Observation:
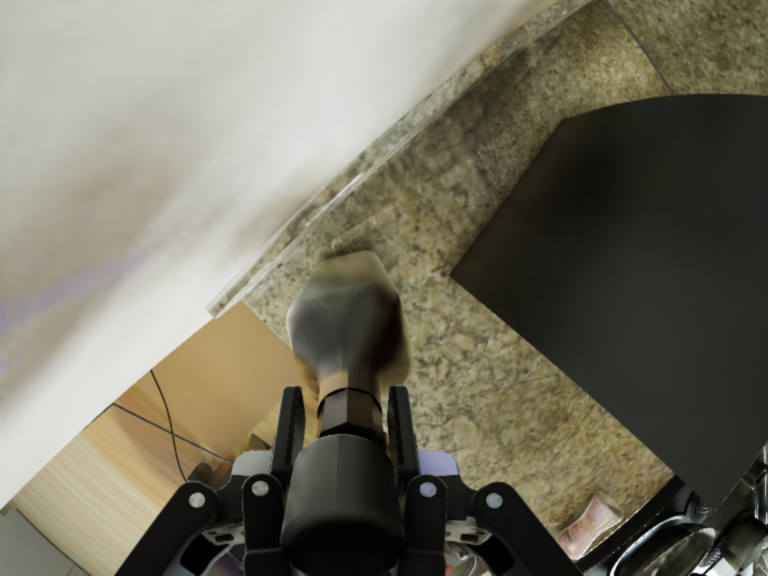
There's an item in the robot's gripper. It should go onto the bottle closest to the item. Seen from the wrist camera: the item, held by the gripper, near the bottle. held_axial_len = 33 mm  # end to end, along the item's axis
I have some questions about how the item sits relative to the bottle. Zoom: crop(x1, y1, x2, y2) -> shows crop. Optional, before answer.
crop(190, 356, 410, 576)
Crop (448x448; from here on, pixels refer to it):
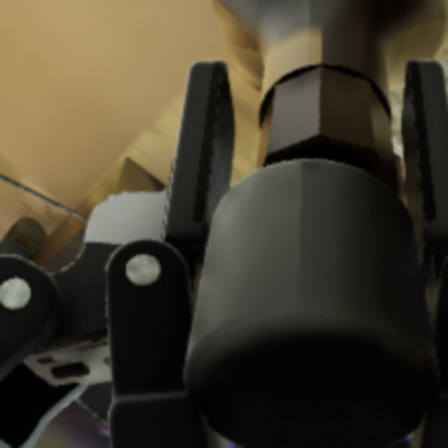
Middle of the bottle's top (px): [324, 195]
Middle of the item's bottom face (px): [312, 235]
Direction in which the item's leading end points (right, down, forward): [-0.08, -0.21, 0.98]
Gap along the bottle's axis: 16 mm
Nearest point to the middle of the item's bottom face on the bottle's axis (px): [324, 255]
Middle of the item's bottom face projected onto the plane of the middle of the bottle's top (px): [314, 176]

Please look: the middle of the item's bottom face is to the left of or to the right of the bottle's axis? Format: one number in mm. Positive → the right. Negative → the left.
-2

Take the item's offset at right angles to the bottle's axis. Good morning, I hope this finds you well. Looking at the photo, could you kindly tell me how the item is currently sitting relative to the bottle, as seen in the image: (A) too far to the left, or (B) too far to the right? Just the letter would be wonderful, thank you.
A

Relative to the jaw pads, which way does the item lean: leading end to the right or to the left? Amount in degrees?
Left, 0.5°

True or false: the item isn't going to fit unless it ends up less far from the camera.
False

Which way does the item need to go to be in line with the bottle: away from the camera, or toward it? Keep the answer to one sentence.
It needs to go away from the camera.
